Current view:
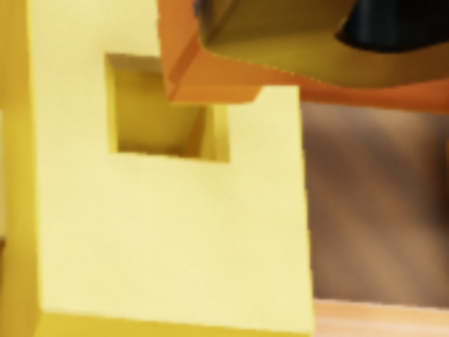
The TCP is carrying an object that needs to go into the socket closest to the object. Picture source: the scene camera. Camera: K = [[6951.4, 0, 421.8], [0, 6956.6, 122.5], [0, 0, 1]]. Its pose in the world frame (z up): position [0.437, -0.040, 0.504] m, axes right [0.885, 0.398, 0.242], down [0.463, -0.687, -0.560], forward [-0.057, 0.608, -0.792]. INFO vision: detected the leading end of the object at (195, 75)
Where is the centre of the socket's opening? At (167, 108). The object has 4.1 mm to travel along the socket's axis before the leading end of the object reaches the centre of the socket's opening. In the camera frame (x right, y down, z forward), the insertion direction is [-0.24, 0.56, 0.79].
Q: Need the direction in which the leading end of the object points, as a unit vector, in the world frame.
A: [-0.12, 0.10, -0.99]
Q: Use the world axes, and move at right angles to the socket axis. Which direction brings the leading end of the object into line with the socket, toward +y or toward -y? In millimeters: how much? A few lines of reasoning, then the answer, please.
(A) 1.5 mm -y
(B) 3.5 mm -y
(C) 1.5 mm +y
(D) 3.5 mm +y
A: Move to the right ≈ -1.3 mm, along [0.99, 0.15, 0.00]
Move away from the viewer ≈ -1.3 mm, along [-0.15, 0.99, 0.00]
y: -1.3 × 0.15 + -1.3 × 0.99 = -1.5 mm
Answer: A
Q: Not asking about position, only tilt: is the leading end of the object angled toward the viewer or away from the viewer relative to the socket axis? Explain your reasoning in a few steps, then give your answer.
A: If it were straight, the object would be seen about 37° from end-on
It's seen about 31° from end-on
Its top leans 37 - 31 = 6° toward the viewer, so its leading end points away from the viewer
Answer: away
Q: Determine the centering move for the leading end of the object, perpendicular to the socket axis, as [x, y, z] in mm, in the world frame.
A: [-1.1, -1.5, 0.0]
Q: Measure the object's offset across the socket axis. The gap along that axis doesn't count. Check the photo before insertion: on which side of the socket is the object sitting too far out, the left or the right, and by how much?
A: The right, 1.3 mm
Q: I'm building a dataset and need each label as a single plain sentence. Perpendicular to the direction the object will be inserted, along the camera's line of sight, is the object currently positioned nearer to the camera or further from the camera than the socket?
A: It is positioned further from the camera.
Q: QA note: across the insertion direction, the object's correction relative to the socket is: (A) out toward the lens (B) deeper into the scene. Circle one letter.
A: A
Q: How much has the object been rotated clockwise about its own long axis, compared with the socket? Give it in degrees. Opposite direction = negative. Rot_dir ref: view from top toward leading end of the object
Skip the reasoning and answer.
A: -7
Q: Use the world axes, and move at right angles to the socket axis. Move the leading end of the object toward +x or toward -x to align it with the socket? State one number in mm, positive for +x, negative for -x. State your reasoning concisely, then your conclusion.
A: Move to the right ≈ -1.3 mm, along [0.99, 0.15, 0.00]
Move away from the viewer ≈ -1.3 mm, along [-0.15, 0.99, 0.00]
x: -1.3 × 0.99 + -1.3 × -0.15 = -1.1 mm
Answer: -1.1
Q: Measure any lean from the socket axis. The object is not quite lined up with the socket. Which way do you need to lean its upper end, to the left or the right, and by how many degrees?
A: To the left, 6°
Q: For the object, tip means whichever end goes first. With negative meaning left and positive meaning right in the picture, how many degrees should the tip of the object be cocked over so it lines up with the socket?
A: 6°
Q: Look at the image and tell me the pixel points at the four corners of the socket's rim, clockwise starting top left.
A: (110, 58), (218, 67), (223, 158), (114, 149)
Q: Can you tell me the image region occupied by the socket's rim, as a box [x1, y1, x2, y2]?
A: [110, 58, 223, 158]
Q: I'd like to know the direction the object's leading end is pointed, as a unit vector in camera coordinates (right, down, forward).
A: [-0.31, 0.43, 0.85]
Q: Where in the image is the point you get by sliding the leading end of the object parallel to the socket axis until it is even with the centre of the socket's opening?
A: (185, 102)
